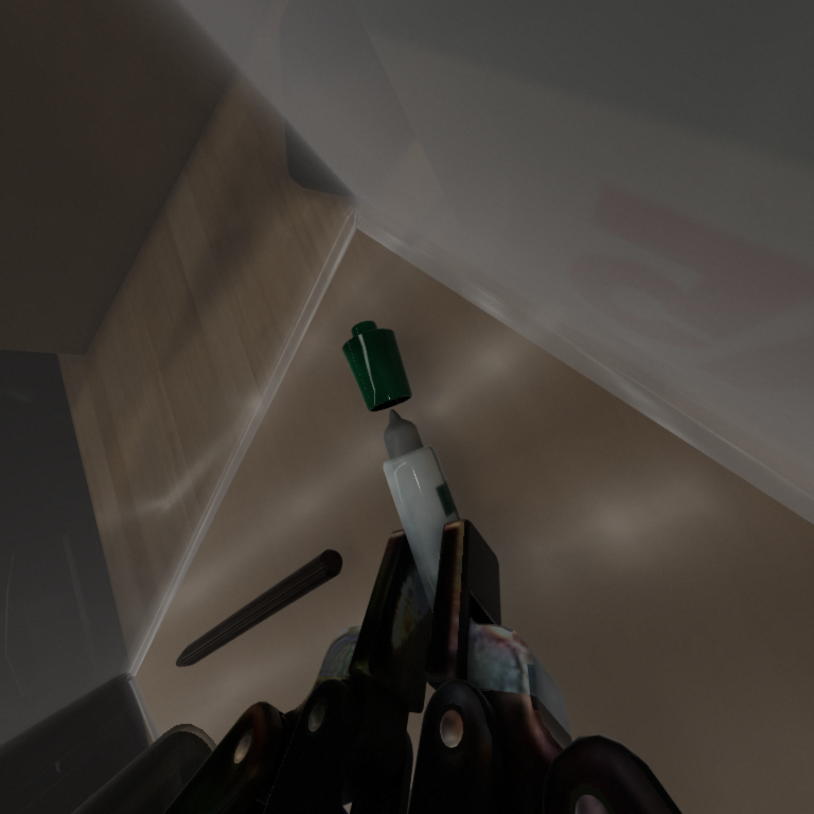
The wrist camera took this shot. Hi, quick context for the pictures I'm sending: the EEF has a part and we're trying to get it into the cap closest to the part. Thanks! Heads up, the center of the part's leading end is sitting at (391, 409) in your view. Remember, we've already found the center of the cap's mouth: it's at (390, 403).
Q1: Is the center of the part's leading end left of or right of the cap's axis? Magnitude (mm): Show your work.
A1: Leading end at (391, 409), cap at (390, 403)
Gap along the axis ≈ 1.4 mm
Pushed straight in, it lands at (389, 405)
Its miss has a component of 1.3 px left
Scale that way ≈ 3.1 px/mm
Offset = 1.3 / 3.1 = 0.4 mm
Answer: 0.4 mm left
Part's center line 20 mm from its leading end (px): (412, 468)
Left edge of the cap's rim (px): (370, 411)
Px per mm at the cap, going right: 3.1
